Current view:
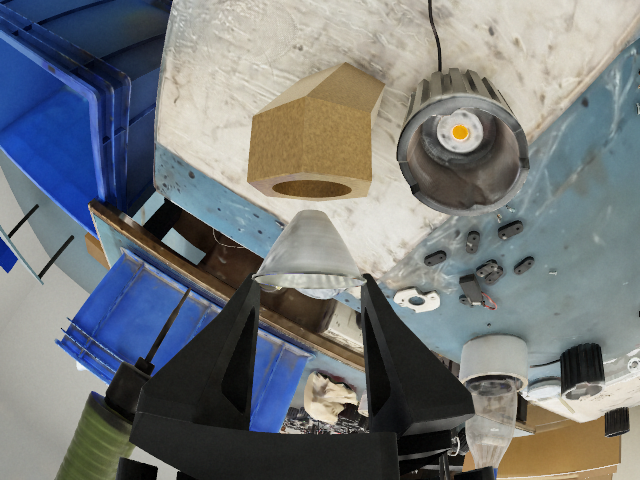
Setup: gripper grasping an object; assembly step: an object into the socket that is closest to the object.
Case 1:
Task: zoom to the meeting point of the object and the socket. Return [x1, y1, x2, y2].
[220, 140, 400, 320]
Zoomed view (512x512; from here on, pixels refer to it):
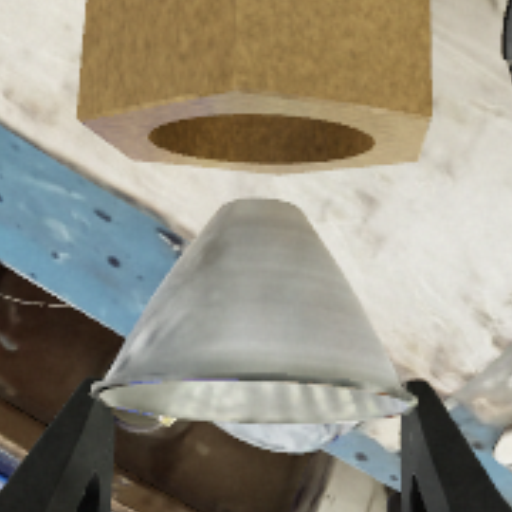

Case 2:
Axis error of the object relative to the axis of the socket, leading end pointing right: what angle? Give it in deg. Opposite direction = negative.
+0.5

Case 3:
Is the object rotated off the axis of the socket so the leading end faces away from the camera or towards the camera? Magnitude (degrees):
Away, 12.5°

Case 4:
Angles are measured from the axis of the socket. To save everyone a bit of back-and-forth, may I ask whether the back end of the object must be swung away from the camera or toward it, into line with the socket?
Away

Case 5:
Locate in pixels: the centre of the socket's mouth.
(261, 142)

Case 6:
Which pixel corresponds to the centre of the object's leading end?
(260, 212)

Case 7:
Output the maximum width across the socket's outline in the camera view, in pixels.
226 px

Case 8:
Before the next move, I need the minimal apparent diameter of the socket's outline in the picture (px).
50 px

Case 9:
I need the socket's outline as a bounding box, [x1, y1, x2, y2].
[148, 114, 374, 164]

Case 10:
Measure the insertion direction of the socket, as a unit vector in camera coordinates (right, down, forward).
[0.03, -1.00, 0.05]

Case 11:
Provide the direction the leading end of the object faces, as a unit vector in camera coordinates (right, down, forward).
[0.03, -0.96, 0.27]

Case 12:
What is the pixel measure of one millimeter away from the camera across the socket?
1.3

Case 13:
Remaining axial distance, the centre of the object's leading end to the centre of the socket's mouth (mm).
12.0 mm

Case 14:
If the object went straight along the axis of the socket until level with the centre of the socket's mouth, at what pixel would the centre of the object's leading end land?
(262, 140)

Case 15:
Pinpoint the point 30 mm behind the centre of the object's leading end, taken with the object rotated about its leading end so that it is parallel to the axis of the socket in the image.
(255, 400)

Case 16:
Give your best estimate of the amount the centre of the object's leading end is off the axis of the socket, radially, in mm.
1.6 mm
